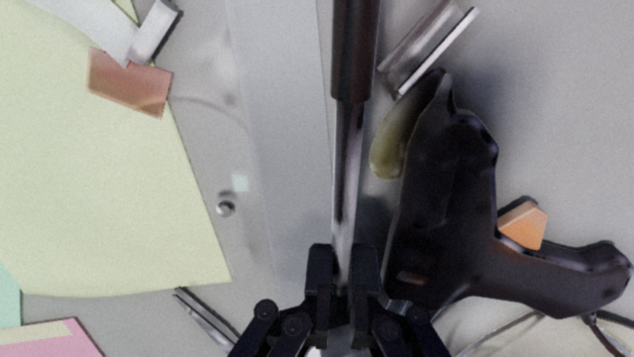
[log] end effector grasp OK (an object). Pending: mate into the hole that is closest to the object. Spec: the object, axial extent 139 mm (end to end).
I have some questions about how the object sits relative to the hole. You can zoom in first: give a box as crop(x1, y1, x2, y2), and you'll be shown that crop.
crop(280, 230, 390, 340)
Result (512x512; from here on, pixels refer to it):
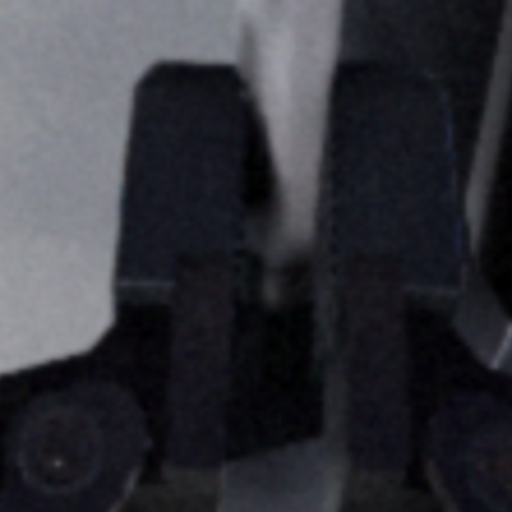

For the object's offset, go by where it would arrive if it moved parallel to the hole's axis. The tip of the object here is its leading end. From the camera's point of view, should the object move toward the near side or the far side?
Toward the near side.

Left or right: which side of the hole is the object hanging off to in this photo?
left

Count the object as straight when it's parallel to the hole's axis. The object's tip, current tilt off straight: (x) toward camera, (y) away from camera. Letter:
x

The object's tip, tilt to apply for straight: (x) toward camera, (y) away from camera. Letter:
y
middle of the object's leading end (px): x=273, y=282
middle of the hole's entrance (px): x=288, y=348
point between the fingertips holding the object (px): x=284, y=59
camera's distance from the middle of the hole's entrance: 15.6 cm
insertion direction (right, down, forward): [0.03, 0.69, 0.73]
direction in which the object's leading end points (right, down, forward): [0.01, 0.78, 0.63]
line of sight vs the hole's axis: 24°
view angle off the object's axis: 33°
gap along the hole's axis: 6.3 mm
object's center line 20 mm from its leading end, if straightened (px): x=276, y=167
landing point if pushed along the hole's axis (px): x=272, y=314
